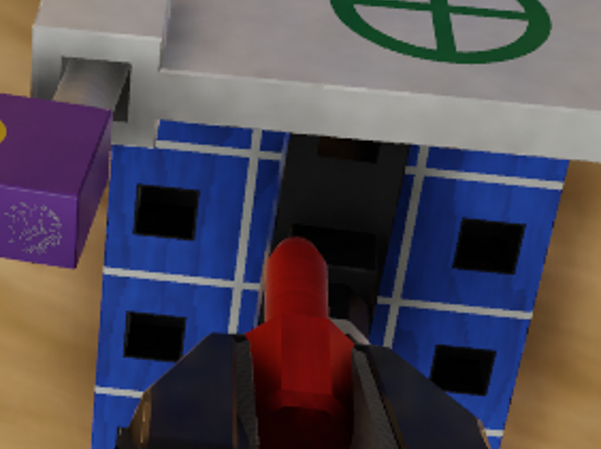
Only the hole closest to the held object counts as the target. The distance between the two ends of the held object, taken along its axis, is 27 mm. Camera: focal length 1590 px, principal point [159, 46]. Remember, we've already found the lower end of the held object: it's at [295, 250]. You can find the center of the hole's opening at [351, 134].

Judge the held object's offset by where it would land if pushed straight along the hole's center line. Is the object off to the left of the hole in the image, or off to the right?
It's off to the left.
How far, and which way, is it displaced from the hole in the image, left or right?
6.6 mm left
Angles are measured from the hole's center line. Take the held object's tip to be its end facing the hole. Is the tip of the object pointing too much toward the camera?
Yes
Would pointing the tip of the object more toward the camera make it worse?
Yes
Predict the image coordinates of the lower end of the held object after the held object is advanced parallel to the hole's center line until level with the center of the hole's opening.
[296, 99]
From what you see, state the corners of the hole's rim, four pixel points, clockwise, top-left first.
[325, 104], [387, 112], [377, 163], [315, 156]
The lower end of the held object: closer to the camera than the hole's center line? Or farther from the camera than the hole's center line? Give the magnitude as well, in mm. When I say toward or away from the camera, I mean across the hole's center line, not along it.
5.2 mm closer
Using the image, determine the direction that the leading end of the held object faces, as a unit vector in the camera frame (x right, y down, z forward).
[0.06, -0.54, 0.84]
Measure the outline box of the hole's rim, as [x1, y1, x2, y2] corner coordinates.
[315, 104, 387, 163]
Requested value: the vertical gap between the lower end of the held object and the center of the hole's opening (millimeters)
31.0
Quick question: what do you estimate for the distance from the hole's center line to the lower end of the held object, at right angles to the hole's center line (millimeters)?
8.5
